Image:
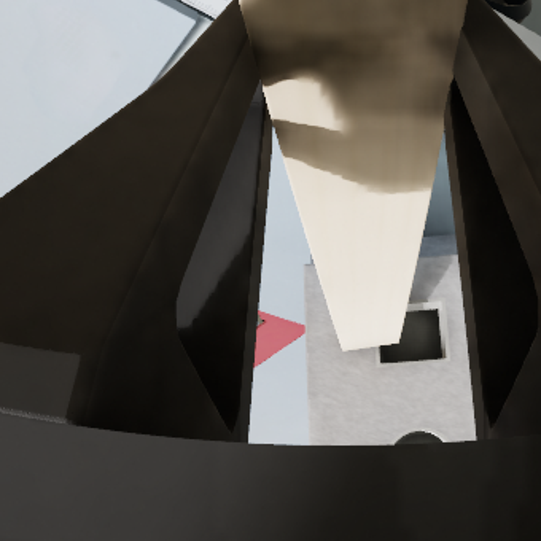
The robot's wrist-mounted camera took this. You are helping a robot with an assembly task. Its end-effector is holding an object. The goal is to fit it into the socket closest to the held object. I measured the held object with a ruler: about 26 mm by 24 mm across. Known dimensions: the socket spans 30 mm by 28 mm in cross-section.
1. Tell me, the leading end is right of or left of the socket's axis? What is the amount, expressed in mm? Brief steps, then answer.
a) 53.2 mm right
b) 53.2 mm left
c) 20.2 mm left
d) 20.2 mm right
Leading end at (366, 322), socket at (411, 332)
Gap along the axis ≈ 0.4 mm
Pushed straight in, it lands at (366, 322)
Its miss has a component of 44.3 px left
Scale that way ≈ 2.19 px/mm
Offset = 44.3 / 2.19 = 20.2 mm
Answer: c
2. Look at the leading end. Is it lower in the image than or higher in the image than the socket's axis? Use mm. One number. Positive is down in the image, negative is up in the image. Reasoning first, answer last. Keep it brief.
Leading end at (366, 322), socket at (411, 332)
Gap along the axis ≈ 0.4 mm
Pushed straight in, it lands at (366, 322)
Its miss has a component of 10.8 px up in the image
Scale that way ≈ 2.06 px/mm
Offset = 10.8 / 2.06 = 5.2 mm
Answer: -5.2
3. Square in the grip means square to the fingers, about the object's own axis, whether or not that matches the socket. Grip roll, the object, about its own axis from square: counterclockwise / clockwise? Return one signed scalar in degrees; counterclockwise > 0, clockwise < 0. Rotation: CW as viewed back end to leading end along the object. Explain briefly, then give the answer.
Across its leading end, its midline runs from (338, 326) to (394, 318)
Square in the fingers, that would run from (338, 323) to (395, 322)
So it's rolled about 8° counterclockwise
Answer: 8
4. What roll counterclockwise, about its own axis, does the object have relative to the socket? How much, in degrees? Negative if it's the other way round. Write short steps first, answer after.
Across its leading end, its midline runs from (338, 326) to (394, 318)
Matched to the socket, that would run from (338, 324) to (395, 321)
So it's rolled about 6° counterclockwise
Answer: 6
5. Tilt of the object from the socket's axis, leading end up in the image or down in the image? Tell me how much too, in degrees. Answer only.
Down, 1°
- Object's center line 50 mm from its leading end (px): (365, 303)
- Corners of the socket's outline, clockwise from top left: (376, 306), (441, 301), (446, 358), (380, 363)
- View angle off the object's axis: 9°
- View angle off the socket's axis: 8°
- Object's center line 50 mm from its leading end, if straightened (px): (364, 306)
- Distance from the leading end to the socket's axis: 20.9 mm
